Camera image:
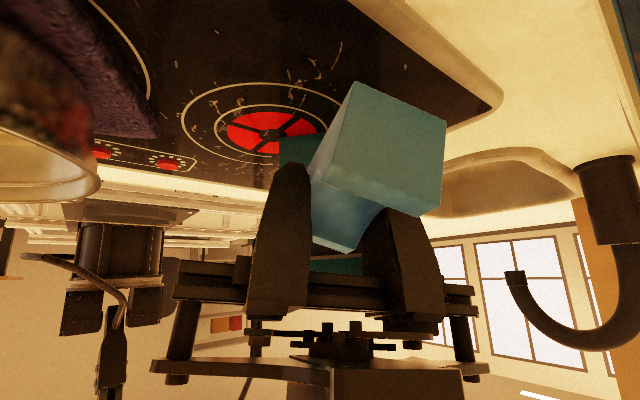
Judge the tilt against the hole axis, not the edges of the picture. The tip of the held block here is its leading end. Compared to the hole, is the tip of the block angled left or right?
Left.
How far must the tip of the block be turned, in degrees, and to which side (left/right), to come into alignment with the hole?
25 degrees, right
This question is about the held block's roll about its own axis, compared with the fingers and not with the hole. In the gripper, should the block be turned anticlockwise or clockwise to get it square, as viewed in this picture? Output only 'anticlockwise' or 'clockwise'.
anticlockwise
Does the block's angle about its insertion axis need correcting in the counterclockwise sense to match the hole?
Yes.
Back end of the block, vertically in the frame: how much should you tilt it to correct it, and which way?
8°, down
